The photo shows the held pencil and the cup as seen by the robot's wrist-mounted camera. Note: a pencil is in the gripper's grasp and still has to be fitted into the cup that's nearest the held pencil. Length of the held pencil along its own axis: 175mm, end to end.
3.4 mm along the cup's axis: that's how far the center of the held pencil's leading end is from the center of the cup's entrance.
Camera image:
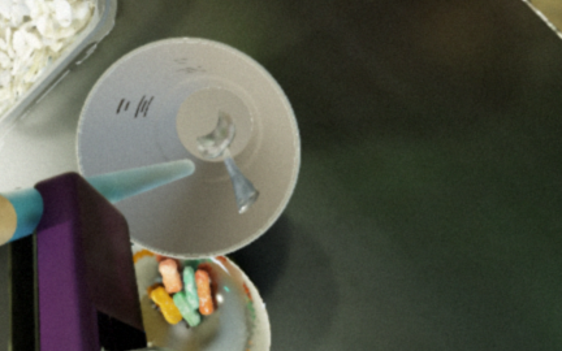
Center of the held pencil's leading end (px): (187, 167)
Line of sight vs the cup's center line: 10.8 degrees
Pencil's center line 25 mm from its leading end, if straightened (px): (178, 176)
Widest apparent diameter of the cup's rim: 218 px
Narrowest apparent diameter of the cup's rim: 210 px

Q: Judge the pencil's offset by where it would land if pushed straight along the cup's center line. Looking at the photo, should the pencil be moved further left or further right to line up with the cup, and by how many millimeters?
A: Further left, 3 mm

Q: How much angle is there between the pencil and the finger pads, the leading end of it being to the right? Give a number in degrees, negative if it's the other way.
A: 0.0

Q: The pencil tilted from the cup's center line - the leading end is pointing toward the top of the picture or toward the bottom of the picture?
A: Down
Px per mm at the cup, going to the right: 2.3
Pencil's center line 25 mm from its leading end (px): (176, 170)
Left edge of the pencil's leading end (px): (179, 166)
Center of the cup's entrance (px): (180, 149)

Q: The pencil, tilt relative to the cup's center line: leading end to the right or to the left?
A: Right

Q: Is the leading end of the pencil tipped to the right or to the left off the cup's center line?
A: Right
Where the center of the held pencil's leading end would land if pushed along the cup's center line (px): (188, 165)

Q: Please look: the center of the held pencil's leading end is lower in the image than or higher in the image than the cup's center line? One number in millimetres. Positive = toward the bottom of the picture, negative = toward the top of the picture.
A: 7
